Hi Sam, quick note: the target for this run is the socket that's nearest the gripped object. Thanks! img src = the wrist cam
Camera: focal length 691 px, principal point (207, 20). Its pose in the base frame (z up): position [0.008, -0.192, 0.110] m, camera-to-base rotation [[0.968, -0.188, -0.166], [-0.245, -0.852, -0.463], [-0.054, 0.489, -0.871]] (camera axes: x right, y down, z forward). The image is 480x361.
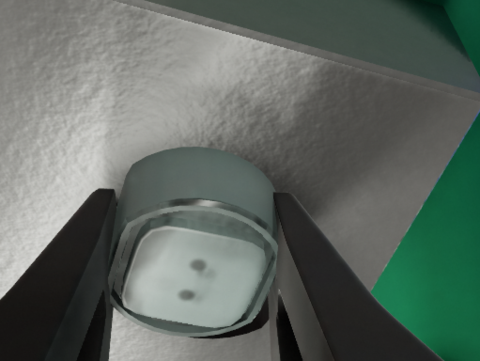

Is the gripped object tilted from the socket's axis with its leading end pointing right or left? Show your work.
Leading end at (192, 211)
10 mm back along its center line: (192, 259)
If it were straight, that would be at (187, 260)
The difference has a component of 4.3 px right
At about 6.75 px/mm, that's 4.3 / 6.75 = 0.6 mm
Its tail end leans asin(0.6 / 10) = 3° that way, so its leading end points left
Final answer: left
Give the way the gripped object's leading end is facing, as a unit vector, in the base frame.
[-0.07, 0.00, -1.00]
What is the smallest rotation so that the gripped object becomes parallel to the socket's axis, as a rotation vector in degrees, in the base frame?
[0, -4, 0]
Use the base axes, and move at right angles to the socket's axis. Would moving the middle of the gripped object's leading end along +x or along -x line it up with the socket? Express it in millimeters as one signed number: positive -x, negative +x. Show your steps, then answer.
Move right ≈ 2.4 mm, along [0.95, -0.31, 0.00]
Move to the far side ≈ 16.2 mm, along [-0.31, -0.95, 0.00]
x: 2.4 × 0.95 + 16.2 × -0.31 = -2.7 mm
Final answer: +2.7
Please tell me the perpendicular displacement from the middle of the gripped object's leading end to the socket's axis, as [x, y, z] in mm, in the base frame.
[-2.8, -16.1, 0.0]
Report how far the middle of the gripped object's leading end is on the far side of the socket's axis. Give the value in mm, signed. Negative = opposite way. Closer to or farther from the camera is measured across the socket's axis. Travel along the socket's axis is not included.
-16.2
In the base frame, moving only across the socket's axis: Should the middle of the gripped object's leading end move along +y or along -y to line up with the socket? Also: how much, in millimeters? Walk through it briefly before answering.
Move right ≈ 2.4 mm, along [0.95, -0.31, 0.00]
Move to the far side ≈ 16.2 mm, along [-0.31, -0.95, 0.00]
y: 2.4 × -0.31 + 16.2 × -0.95 = -16.1 mm
Final answer: -y, 16.1 mm
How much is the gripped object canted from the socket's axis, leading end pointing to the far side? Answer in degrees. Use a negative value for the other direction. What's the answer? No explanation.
+1
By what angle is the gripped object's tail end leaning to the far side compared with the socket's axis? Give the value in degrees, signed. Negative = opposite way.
-1
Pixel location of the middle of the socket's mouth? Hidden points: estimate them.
(201, 277)
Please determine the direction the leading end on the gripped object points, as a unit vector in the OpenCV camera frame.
[-0.01, -0.48, 0.88]
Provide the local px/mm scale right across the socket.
5.8
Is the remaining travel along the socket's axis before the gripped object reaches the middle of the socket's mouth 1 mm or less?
yes
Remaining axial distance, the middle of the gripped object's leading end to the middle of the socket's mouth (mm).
0.7 mm
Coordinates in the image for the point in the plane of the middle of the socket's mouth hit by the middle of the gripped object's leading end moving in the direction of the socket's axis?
(193, 207)
